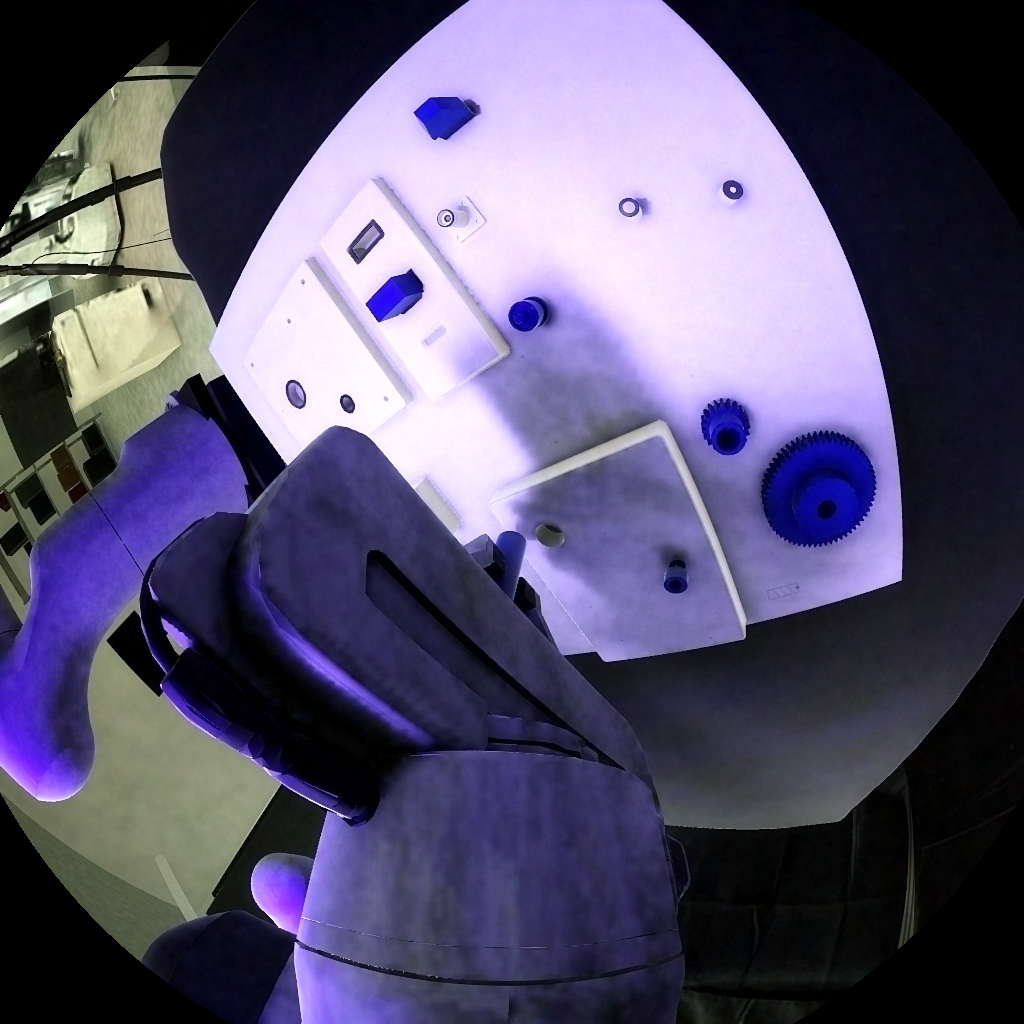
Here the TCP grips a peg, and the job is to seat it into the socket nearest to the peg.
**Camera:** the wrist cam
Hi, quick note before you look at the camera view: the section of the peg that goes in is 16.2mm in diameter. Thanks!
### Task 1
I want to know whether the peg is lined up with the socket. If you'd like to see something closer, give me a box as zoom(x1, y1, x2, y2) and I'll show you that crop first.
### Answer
zoom(450, 460, 610, 620)
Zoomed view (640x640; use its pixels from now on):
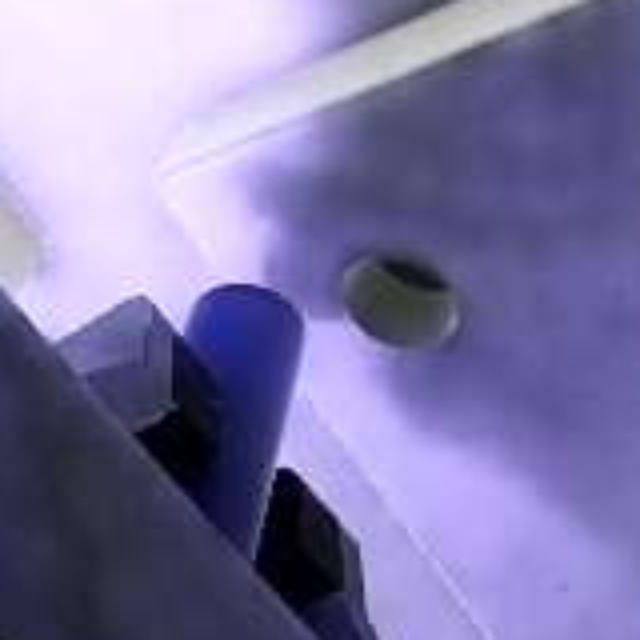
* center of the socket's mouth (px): (399, 303)
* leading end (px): (247, 329)
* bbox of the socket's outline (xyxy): [342, 255, 456, 348]
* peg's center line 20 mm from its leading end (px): (217, 429)
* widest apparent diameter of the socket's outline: 120 px
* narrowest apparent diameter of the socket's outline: 88 px
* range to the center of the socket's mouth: 22.6 cm
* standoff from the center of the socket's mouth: 17 mm
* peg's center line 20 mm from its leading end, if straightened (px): (190, 429)

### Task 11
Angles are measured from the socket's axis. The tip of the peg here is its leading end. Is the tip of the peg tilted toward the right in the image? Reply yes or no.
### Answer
no

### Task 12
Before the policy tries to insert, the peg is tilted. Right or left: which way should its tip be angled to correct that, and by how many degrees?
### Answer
Right, 9 degrees

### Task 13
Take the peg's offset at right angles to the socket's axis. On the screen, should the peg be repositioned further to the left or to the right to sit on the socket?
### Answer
It should be repositioned further to the right.

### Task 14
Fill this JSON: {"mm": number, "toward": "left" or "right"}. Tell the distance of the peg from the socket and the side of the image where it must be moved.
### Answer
{"mm": 17, "toward": "right"}

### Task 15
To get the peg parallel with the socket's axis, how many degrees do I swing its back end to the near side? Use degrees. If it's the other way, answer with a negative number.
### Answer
-6

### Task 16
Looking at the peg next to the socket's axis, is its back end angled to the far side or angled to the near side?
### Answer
near side
